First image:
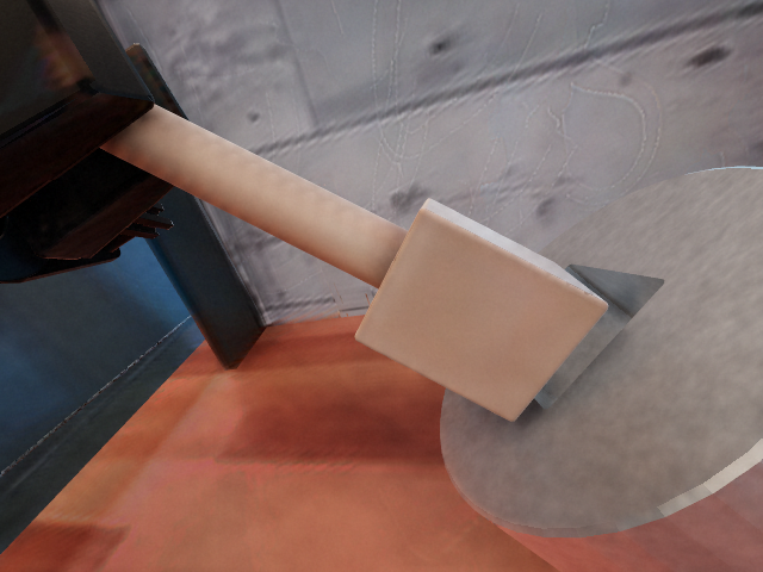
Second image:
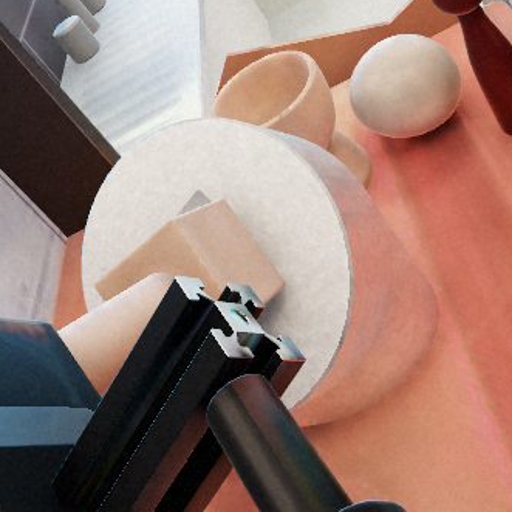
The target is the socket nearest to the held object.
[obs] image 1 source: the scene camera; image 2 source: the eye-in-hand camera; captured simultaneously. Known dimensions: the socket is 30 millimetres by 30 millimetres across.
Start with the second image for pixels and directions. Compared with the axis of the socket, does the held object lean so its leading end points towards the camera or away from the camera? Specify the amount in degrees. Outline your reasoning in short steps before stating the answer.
Leading end at (217, 268)
50 mm back along its center line: (128, 326)
If it were straight, that would be at (107, 280)
The difference has a component of 13.1 px towards the camera
At about 4.15 px/mm, that's 13.1 / 4.15 = 3.2 mm
Its back end leans asin(3.2 / 50) = 4° that way, so its leading end points away from the camera
So: Away, 4°

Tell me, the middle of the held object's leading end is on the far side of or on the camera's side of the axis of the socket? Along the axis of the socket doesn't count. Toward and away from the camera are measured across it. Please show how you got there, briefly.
The second image: leading end at (217, 268), socket at (202, 268)
The first image: leading end at (538, 335), socket at (560, 324)
Let g be the gap along the axis, d the offset away from the second image's camera, and s the offset downward in the second image
s ≈ 0.5 mm
In the second image it looks -4.0 mm out along the axis: 0.46 g + 0.89 d = -4.0
In the first image it looks 1.4 mm out along the axis: 0.86 g + 0.42 d + 0.28 s = 1.4
Solving: g = 4.9 mm, d = -7.0 mm
So: Camera's side

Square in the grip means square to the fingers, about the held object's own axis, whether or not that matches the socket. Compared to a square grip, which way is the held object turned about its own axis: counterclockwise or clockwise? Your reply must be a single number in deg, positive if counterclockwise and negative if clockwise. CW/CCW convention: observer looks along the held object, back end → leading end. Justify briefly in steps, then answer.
Across its leading end, its midline runs from (187, 225) to (249, 312)
Square in the fingers, that would run from (177, 236) to (259, 301)
So it's rolled about 18° clockwise
So: -18

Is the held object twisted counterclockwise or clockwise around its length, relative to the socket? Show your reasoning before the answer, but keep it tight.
Across its leading end, its midline runs from (187, 225) to (249, 312)
Matched to the socket, that would run from (180, 232) to (256, 304)
So it's rolled about 13° clockwise
So: Clockwise

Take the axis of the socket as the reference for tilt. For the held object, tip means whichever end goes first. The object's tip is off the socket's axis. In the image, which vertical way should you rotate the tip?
Down

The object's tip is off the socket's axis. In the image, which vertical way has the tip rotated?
Up
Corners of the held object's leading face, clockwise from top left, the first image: (557, 263), (613, 306), (514, 425), (493, 352)
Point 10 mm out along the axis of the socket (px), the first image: (525, 296)
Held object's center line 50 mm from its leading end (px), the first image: (319, 221)
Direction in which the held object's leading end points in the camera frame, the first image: [0.89, 0.46, -0.01]
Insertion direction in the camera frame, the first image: [0.79, 0.60, 0.08]
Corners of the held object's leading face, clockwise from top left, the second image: (152, 253), (223, 196), (288, 283), (211, 339)
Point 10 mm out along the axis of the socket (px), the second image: (184, 270)
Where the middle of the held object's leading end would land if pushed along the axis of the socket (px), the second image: (226, 267)
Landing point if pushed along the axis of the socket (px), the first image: (556, 349)

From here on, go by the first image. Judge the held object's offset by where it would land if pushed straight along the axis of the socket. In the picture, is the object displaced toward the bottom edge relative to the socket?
Yes
